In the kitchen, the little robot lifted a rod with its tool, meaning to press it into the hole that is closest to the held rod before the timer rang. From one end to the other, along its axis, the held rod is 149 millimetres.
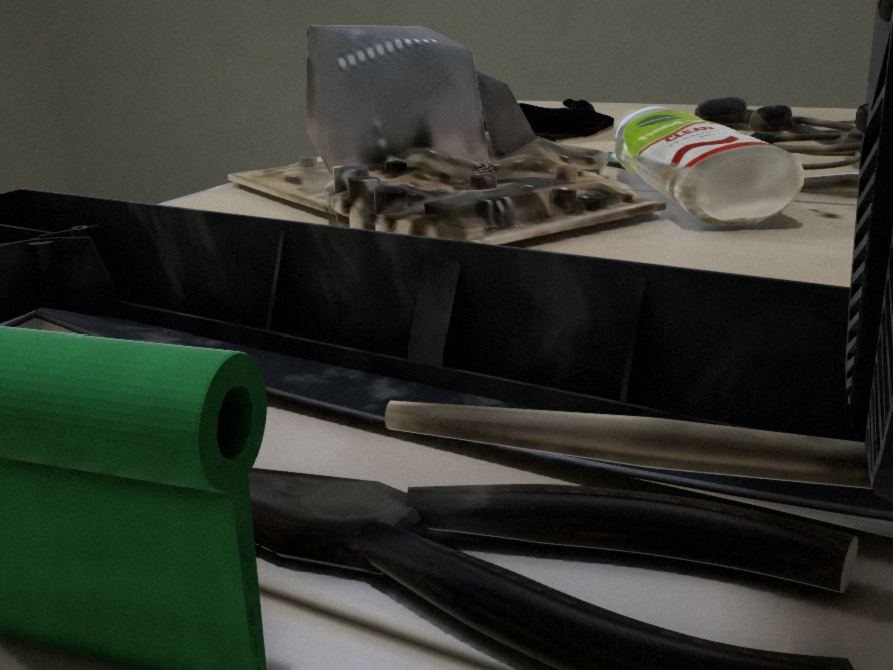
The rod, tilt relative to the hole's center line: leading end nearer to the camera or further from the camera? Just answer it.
further

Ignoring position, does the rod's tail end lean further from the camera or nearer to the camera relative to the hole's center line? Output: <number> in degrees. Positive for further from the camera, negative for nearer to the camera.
-2

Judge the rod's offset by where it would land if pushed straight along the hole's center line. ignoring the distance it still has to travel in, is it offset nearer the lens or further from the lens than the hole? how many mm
nearer the lens, 1.5 mm

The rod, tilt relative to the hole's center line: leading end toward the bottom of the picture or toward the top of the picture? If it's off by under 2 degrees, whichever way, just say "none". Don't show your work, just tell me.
none
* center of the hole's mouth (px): [235, 421]
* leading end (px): [390, 414]
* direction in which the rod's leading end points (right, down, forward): [-0.93, -0.06, 0.36]
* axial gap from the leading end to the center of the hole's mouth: 25.7 mm
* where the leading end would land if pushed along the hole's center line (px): [234, 395]
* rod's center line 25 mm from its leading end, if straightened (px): [561, 435]
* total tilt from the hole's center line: 2 degrees
